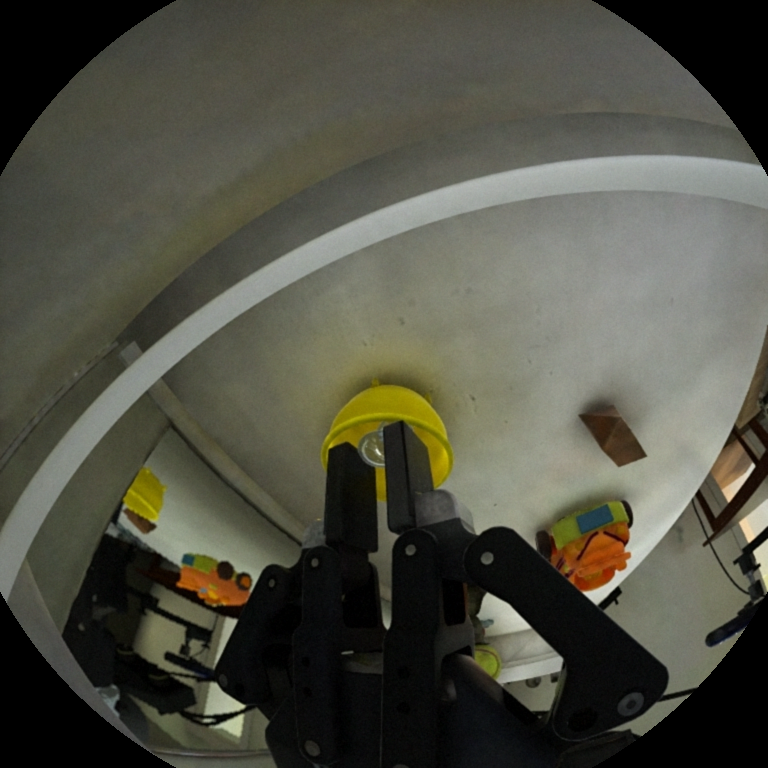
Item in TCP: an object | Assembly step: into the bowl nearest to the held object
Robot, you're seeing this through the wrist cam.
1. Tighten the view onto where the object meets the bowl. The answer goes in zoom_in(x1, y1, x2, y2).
zoom_in(240, 240, 510, 510)
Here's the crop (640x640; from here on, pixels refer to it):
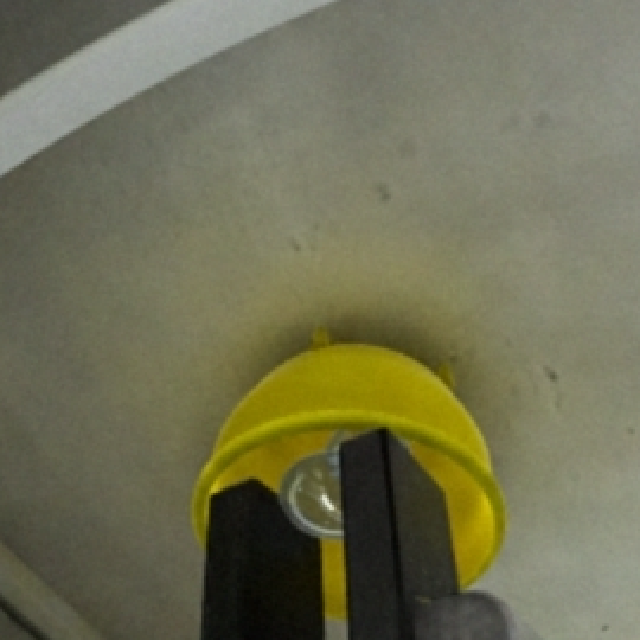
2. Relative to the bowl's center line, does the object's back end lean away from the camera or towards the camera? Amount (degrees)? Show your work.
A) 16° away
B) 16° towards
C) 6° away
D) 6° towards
Leading end at (341, 479)
10 mm back along its center line: (342, 530)
If it were straight, that would be at (337, 526)
The difference has a component of 4.6 px away from the camera
At about 4.06 px/mm, that's 4.6 / 4.06 = 1.1 mm
Its back end leans asin(1.1 / 10) = 6° that way, so its leading end points towards the camera
=> C
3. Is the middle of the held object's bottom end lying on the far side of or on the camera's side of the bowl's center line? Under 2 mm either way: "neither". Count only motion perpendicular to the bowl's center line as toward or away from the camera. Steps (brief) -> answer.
Leading end at (341, 479), bowl at (348, 538)
Gap along the axis ≈ 3.4 mm
Pushed straight in, it lands at (342, 464)
Its miss has a component of 73.2 px towards the camera
Scale that way ≈ 3.71 px/mm
Offset = 73.2 / 3.71 = 19.7 mm
=> Camera's side
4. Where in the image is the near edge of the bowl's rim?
(355, 432)
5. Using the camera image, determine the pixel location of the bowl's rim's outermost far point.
(342, 615)
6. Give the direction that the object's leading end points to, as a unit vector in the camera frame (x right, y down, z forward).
[-0.02, -0.67, 0.74]
